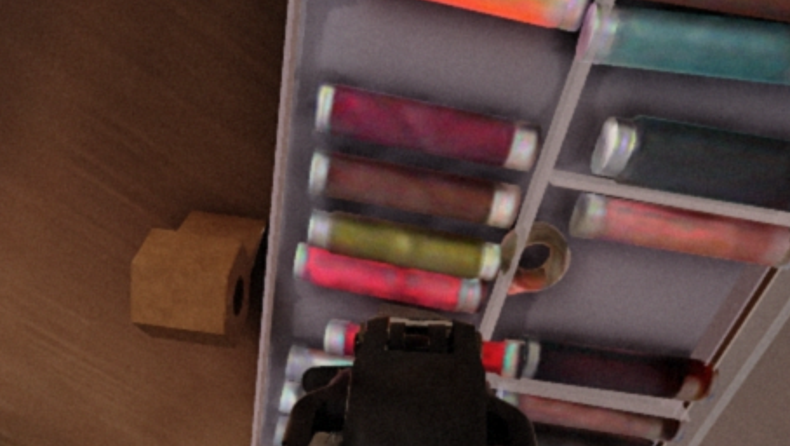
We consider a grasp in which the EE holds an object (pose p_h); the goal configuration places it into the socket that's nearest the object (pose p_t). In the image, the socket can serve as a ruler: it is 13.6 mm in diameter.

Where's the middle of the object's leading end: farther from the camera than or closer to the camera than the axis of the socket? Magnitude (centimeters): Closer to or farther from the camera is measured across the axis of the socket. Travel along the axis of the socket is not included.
Can't tell exactly from this view: somewhere between 0.40 cm closer and 0.70 cm farther. I'd look again from closer, or from another side.
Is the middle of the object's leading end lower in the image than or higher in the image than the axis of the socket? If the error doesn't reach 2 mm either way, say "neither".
Lower
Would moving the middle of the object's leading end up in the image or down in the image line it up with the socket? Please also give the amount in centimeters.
Up, 0.93 cm
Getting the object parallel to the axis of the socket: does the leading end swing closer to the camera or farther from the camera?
Closer
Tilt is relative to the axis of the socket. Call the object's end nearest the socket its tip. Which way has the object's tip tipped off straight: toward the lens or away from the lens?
Away from the lens, by 11°.
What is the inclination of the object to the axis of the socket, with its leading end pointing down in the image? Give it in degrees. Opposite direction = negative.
+1
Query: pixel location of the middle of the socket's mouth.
(238, 296)
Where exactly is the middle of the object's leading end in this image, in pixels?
(329, 337)
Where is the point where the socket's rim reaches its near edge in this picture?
(234, 295)
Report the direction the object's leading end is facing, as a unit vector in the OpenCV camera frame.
[-0.97, -0.13, 0.20]
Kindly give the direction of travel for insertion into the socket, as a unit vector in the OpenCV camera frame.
[-0.99, -0.14, 0.00]
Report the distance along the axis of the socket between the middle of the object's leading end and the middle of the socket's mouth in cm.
3.18 cm
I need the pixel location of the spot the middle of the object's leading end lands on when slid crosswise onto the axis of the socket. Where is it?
(333, 309)
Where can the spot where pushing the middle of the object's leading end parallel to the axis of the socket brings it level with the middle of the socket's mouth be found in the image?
(235, 323)
